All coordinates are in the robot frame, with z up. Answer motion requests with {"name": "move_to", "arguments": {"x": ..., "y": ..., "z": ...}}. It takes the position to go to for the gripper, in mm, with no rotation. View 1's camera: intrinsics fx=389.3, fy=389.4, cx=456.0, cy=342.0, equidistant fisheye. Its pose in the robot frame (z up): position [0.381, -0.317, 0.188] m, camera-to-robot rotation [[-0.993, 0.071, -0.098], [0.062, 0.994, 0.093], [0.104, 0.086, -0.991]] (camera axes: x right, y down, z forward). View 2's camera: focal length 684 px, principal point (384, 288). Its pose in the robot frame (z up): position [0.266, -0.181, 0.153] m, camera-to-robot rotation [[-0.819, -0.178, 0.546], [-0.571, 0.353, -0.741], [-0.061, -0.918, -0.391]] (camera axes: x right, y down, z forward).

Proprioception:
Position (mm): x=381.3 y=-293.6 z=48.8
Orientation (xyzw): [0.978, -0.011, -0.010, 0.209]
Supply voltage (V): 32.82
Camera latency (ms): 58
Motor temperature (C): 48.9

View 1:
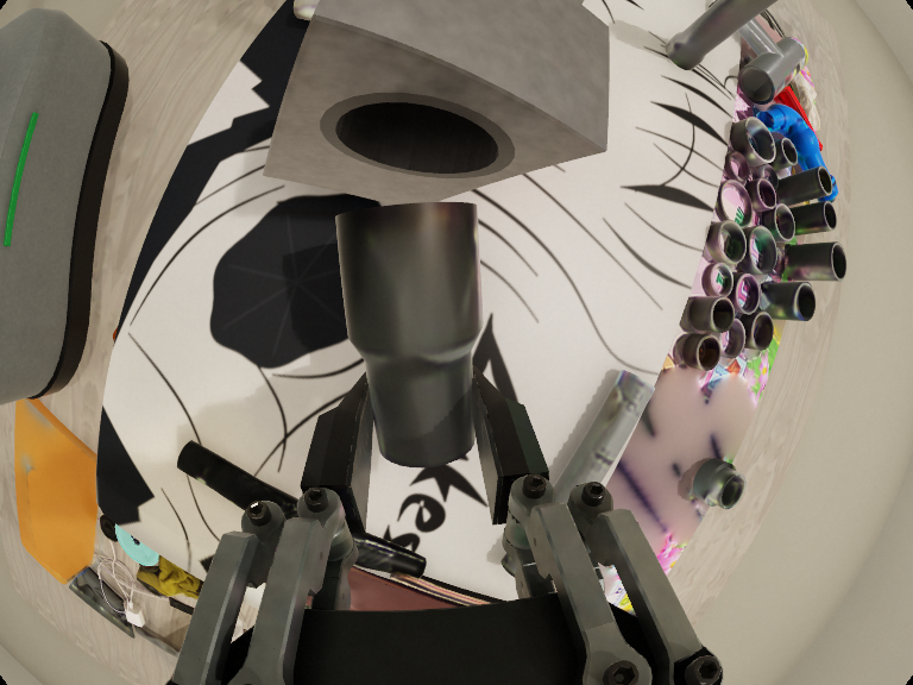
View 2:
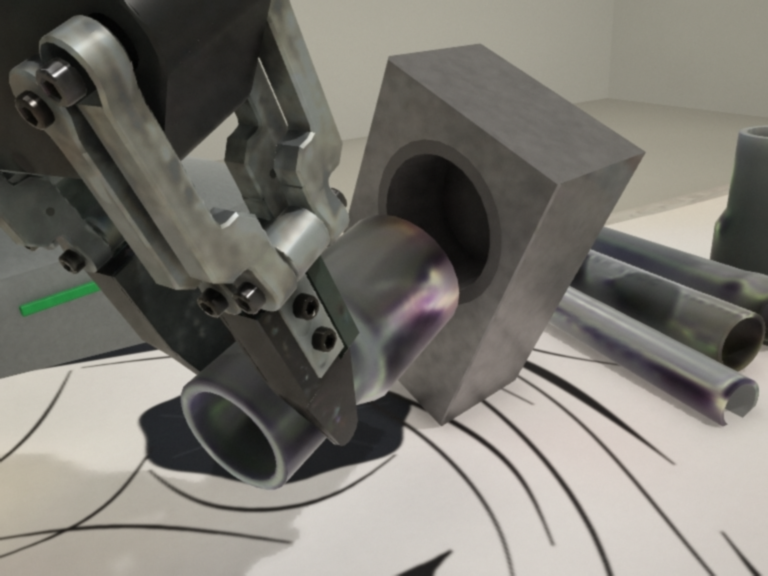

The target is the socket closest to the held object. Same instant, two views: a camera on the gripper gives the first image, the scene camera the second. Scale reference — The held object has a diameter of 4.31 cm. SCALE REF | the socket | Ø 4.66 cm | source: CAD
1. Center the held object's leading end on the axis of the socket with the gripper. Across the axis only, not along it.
{"name": "move_to", "arguments": {"x": 381.3, "y": -293.6, "z": 61.4}}
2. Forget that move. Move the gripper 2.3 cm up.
{"name": "move_to", "arguments": {"x": 381.3, "y": -293.6, "z": 71.8}}
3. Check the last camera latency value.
58 ms
